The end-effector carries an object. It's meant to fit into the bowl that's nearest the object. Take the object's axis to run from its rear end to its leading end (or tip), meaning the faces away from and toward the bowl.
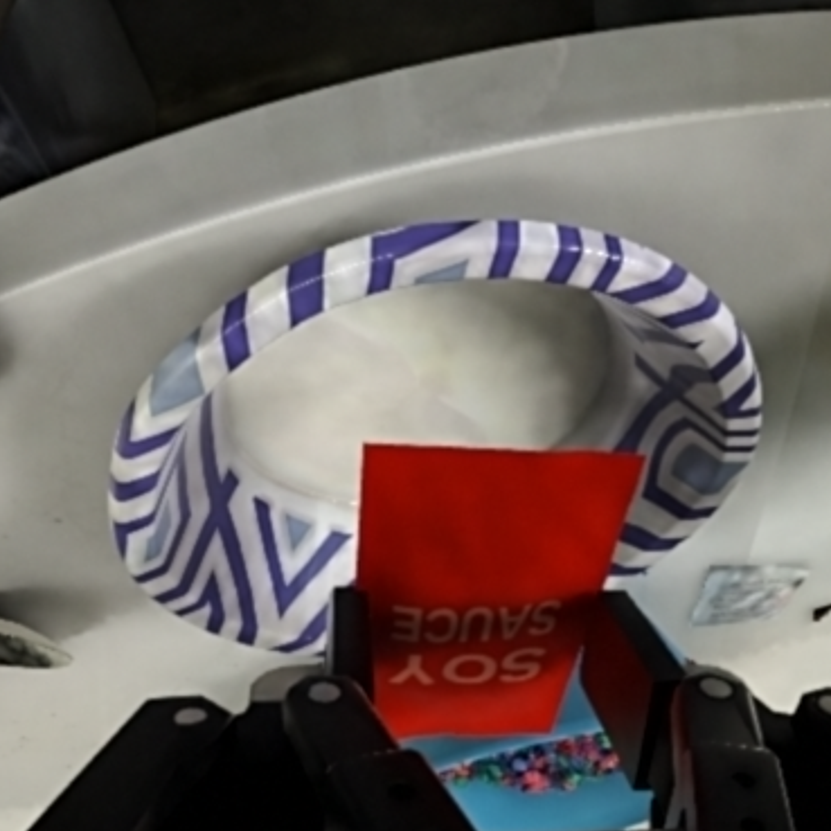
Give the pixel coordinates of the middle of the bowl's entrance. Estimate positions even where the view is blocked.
(450, 505)
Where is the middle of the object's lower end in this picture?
(475, 617)
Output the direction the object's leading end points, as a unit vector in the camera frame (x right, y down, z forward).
[-0.04, -0.78, 0.63]
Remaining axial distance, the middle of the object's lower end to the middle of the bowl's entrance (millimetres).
34.2 mm
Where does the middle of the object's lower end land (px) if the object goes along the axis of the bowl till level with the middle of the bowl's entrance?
(442, 475)
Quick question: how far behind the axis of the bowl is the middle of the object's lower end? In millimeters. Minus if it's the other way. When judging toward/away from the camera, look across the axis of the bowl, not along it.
-11.7
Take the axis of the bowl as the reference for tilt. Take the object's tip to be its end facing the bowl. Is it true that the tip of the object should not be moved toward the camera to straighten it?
No
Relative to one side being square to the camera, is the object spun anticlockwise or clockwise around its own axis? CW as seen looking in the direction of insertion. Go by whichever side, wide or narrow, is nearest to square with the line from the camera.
clockwise
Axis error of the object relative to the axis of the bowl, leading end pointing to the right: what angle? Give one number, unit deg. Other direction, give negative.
4
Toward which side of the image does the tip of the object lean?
Right
